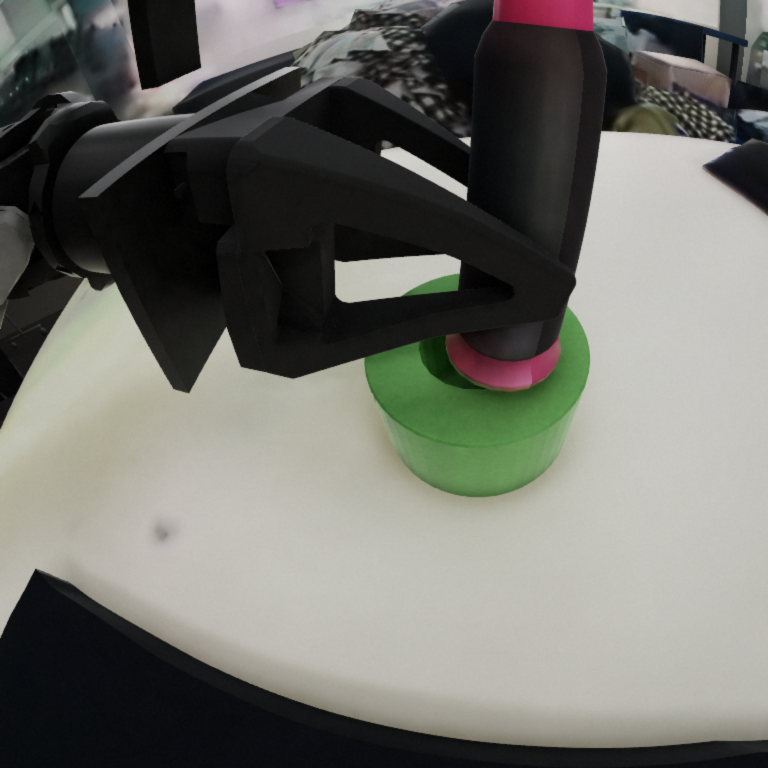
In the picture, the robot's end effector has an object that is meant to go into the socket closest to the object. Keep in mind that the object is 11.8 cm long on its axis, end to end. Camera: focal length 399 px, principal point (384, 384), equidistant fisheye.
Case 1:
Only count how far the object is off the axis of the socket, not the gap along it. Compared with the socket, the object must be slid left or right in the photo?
Left

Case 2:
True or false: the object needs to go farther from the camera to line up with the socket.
True

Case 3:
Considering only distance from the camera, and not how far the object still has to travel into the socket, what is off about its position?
It is too close to the camera

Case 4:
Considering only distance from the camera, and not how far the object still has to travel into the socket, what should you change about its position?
Move it farther from the camera

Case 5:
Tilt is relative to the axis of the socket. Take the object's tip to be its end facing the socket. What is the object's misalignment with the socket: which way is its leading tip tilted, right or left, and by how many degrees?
Left, 4.9 degrees

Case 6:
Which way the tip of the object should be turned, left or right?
It should be turned to the right.

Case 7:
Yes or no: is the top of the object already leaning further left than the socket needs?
no
